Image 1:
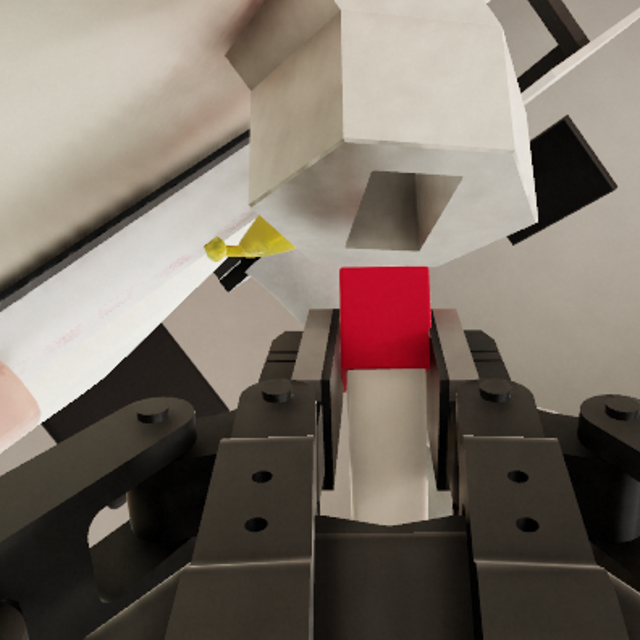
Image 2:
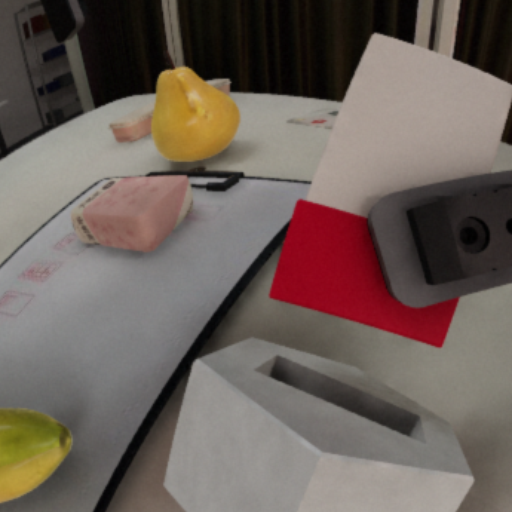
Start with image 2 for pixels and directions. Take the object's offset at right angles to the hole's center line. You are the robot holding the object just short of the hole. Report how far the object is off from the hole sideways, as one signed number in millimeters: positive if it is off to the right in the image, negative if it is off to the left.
-4.8 mm
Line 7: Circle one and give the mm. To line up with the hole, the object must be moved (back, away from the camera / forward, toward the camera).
Forward, toward the camera, 4.0 mm
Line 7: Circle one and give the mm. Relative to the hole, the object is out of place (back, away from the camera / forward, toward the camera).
Back, away from the camera, 4.0 mm
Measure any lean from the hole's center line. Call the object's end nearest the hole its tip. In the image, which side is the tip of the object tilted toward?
Right
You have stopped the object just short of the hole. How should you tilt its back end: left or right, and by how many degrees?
Right, 6°
